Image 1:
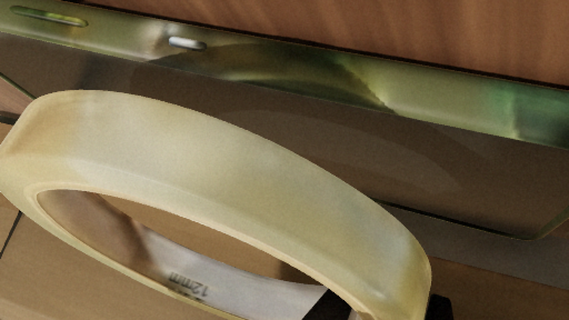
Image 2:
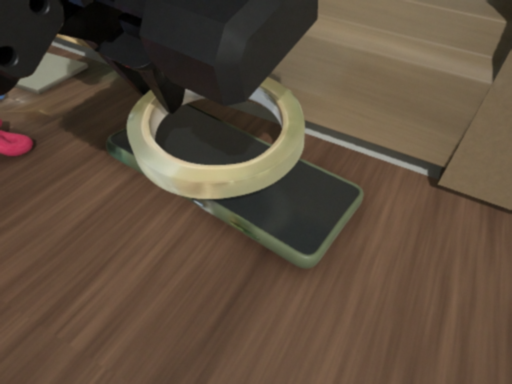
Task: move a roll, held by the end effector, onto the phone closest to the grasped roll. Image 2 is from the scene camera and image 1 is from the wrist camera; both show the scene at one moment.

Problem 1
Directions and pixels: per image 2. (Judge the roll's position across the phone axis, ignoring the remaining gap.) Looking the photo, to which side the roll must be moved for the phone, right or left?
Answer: Right

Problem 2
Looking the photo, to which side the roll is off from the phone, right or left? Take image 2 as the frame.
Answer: Left

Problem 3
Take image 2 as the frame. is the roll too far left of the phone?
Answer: yes

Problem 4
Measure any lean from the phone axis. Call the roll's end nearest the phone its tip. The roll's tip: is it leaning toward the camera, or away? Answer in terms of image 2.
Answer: away

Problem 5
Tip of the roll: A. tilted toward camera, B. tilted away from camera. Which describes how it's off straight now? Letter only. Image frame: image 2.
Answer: B

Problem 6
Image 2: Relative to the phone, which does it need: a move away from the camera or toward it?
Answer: away

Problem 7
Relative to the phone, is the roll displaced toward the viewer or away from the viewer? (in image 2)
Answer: Toward the viewer

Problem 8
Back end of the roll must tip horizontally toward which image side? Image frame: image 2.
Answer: Right

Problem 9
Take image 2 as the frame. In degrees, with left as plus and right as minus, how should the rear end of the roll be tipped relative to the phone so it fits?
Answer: -7°
